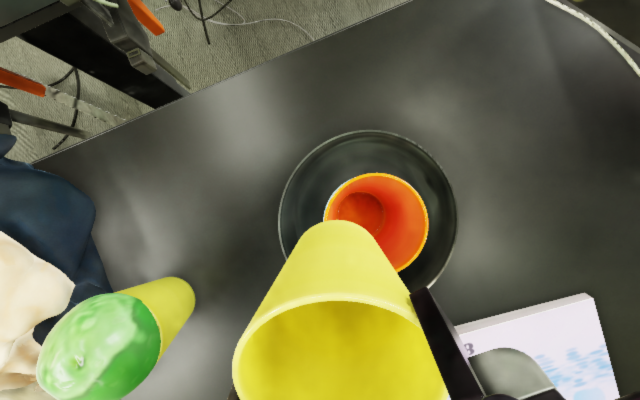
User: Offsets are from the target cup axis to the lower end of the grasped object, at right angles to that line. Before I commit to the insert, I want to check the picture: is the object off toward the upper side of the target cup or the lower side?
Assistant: It's off toward the lower side in the picture.
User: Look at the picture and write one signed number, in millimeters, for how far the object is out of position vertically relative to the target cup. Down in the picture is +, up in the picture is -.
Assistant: +17.9 mm
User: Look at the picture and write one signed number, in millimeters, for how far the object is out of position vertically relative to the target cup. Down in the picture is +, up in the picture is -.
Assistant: +17.9 mm
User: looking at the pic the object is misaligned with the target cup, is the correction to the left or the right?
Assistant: to the right
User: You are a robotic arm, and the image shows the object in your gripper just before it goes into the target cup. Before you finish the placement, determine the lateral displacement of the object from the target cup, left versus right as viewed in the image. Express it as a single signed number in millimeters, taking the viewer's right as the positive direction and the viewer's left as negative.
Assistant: -30.5 mm
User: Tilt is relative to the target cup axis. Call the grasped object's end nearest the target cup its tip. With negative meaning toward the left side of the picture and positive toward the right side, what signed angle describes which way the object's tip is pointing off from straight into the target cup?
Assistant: +2.5°
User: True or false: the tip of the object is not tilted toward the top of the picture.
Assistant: False
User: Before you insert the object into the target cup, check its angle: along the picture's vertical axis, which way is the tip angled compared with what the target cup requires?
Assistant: Up
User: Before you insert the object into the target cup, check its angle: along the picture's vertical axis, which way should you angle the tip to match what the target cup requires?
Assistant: Down
